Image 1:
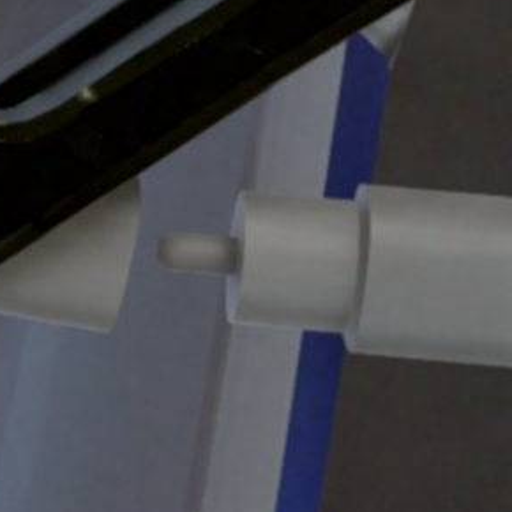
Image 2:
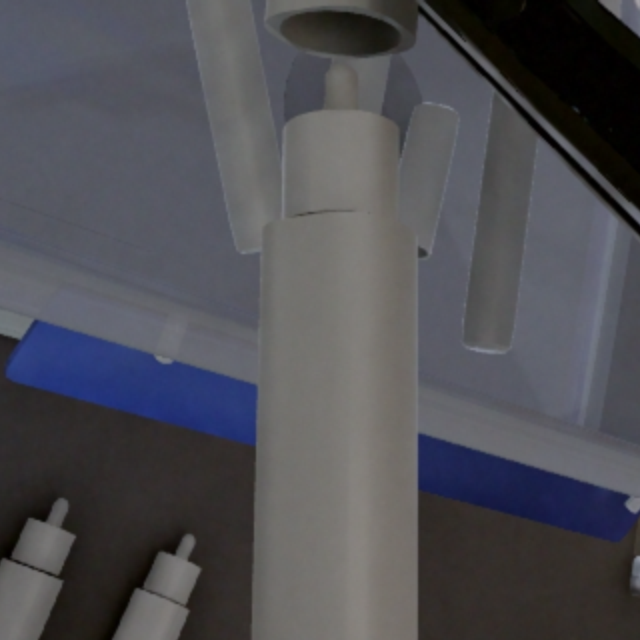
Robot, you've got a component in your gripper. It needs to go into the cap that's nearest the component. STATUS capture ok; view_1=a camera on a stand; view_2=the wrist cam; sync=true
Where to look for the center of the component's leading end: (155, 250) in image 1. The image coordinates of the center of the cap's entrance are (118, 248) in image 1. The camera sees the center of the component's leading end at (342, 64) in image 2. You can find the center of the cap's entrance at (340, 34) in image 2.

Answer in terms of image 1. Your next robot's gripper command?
Tilt the component's tail end 5 degrees down in the image and 5 degrees away from the camera, pivoting on its leading end. Then slide it straight in.
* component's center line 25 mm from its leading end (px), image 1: (474, 278)
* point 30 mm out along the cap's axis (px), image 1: (490, 315)
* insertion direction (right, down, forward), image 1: [-0.98, -0.17, -0.11]
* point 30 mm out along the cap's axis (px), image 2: (314, 364)
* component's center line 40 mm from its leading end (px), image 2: (336, 514)
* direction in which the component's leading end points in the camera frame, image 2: [0.01, -0.99, 0.16]
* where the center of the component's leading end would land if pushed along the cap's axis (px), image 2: (344, 33)
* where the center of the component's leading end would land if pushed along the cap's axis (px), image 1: (119, 243)
